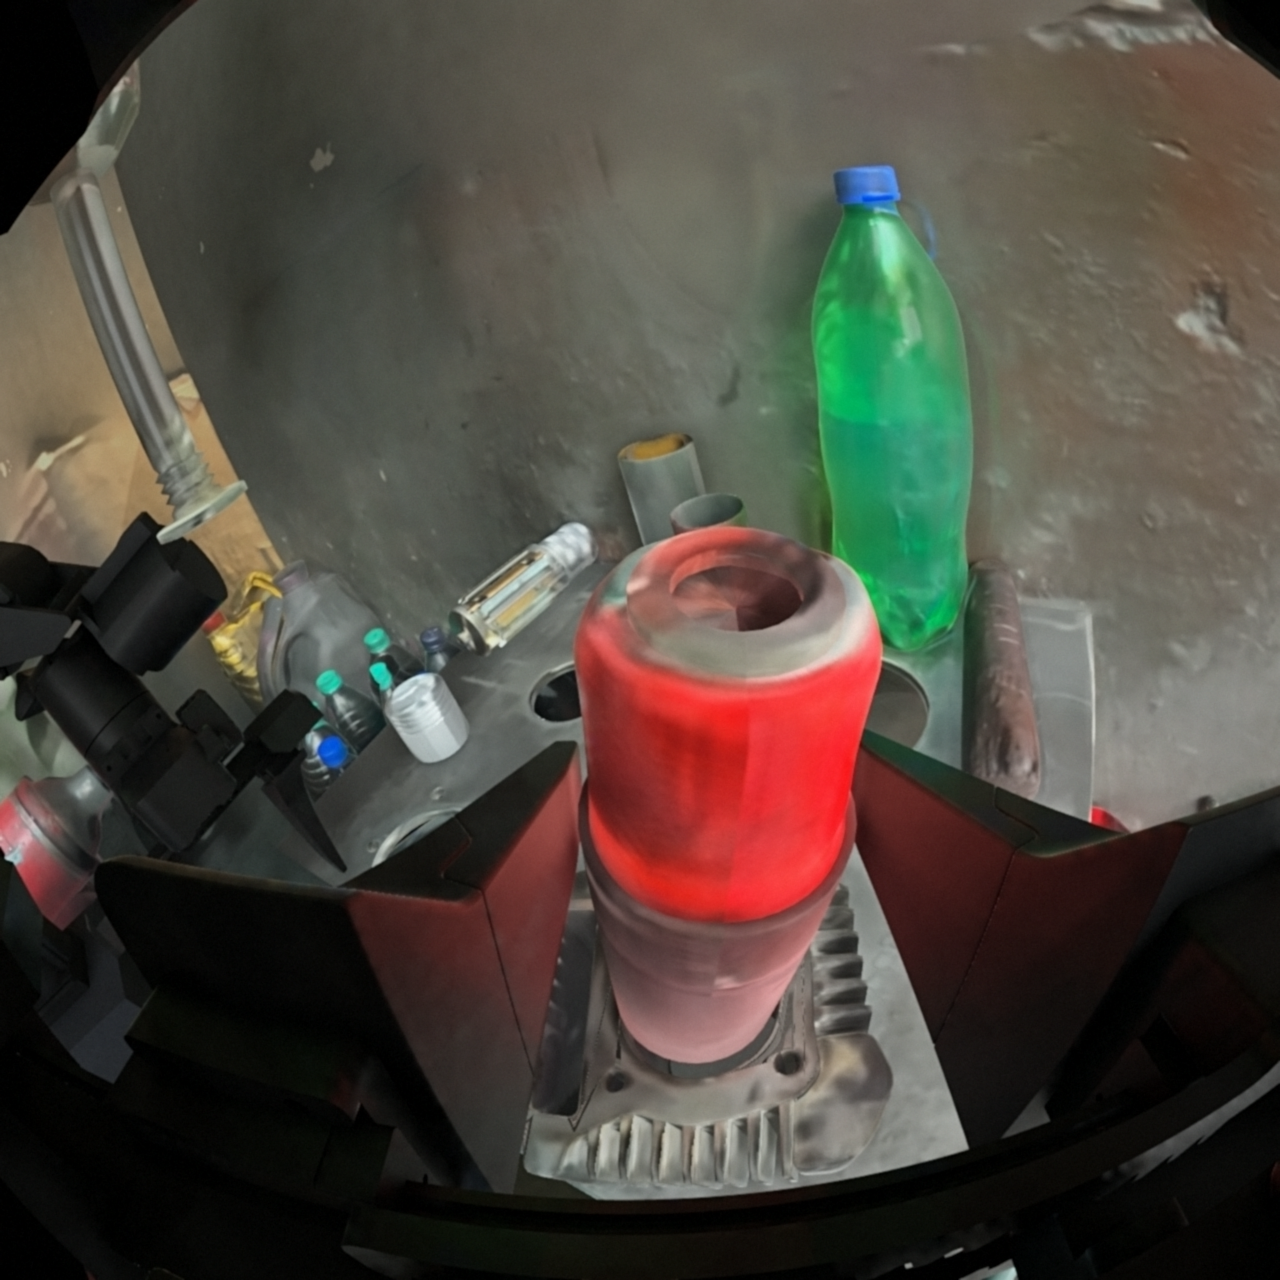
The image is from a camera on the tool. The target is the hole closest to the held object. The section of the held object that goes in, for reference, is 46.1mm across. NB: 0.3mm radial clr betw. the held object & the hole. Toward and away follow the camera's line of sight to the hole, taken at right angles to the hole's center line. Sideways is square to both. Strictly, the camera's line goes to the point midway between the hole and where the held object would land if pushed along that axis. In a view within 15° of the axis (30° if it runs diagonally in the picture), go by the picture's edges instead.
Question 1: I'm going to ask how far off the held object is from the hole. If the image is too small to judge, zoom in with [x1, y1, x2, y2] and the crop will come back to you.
[170, 520, 880, 1230]
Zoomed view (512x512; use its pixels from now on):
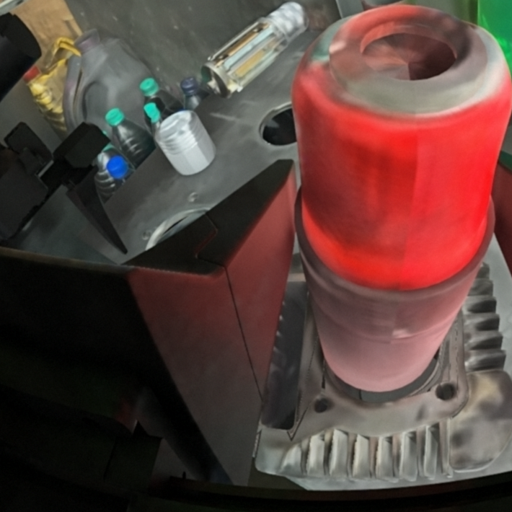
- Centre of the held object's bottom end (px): (378, 338)
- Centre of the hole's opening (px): (381, 349)
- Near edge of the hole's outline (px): (407, 395)
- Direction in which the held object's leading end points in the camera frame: [0.03, 0.77, 0.63]
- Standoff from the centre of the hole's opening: 8 mm
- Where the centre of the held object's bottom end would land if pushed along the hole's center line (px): (382, 344)
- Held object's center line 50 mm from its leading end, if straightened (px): (350, 286)
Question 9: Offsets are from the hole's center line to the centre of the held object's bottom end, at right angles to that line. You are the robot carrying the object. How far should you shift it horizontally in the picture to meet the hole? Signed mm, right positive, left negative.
-1 mm
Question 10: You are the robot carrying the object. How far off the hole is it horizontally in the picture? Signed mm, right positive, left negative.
+1 mm
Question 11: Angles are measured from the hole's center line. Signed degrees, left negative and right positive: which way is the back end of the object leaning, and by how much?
+10°
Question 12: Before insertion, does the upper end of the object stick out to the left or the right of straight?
right
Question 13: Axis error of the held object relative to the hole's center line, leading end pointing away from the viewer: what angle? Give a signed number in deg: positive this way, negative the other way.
+7
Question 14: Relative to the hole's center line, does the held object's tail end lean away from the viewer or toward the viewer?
Toward
